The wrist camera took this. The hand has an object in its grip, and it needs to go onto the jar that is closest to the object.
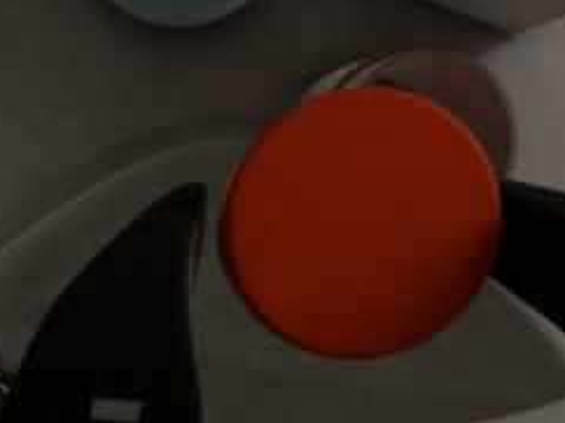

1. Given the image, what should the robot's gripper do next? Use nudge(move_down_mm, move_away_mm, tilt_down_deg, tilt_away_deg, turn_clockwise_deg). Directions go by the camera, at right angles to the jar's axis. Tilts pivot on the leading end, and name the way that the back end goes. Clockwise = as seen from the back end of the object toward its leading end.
nudge(-21.3, 22.2, 10, 5, 0)
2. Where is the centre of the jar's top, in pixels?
(431, 146)
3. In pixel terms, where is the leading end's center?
(348, 226)
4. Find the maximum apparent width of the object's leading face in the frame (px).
255 px
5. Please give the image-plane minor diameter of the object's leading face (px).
241 px
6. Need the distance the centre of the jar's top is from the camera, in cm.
16.8 cm
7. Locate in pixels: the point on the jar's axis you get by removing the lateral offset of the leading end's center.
(461, 146)
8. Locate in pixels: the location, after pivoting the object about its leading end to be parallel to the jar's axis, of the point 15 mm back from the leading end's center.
(371, 235)
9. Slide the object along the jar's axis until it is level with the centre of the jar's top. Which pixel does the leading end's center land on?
(327, 217)
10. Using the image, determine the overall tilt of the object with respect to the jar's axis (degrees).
11°
